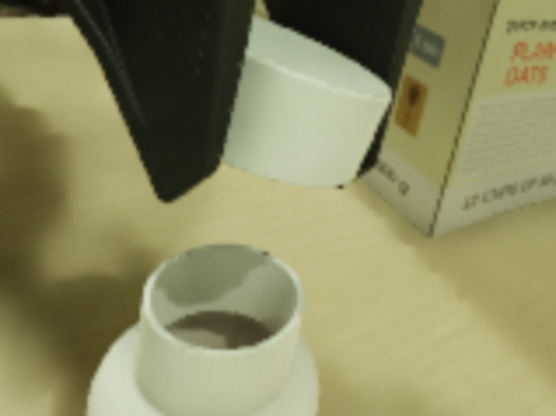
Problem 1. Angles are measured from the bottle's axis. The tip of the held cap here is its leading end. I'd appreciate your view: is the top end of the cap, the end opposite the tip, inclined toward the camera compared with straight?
No
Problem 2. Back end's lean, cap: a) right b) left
a
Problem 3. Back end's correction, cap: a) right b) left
b
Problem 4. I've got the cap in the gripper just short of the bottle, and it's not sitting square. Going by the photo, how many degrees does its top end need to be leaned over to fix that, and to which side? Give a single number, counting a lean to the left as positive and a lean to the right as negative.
13°
